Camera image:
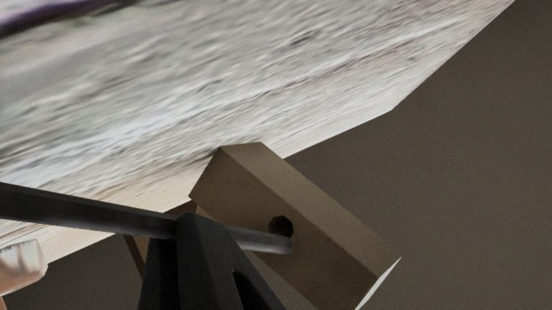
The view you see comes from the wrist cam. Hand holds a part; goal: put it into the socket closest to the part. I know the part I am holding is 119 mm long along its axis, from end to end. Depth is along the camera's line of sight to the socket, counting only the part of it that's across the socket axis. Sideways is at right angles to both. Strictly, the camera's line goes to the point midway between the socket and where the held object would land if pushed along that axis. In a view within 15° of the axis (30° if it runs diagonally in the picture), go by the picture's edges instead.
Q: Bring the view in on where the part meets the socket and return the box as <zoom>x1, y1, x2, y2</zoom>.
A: <zoom>190, 150, 350, 310</zoom>
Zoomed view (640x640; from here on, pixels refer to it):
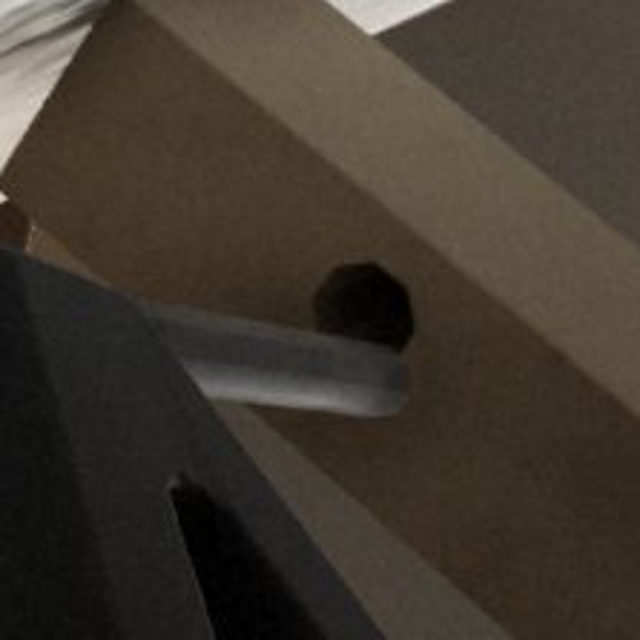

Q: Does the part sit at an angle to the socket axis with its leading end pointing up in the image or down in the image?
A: Down

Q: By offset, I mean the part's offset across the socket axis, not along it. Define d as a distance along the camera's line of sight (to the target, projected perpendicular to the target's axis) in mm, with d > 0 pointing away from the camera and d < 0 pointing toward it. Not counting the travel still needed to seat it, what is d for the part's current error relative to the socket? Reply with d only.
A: -4.6
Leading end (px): [381, 382]
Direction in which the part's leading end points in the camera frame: [0.41, 0.19, 0.89]
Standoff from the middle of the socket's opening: 11.6 mm
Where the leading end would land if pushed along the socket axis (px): [439, 353]
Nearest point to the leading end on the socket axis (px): [301, 343]
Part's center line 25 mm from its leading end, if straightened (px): [233, 456]
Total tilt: 15 degrees
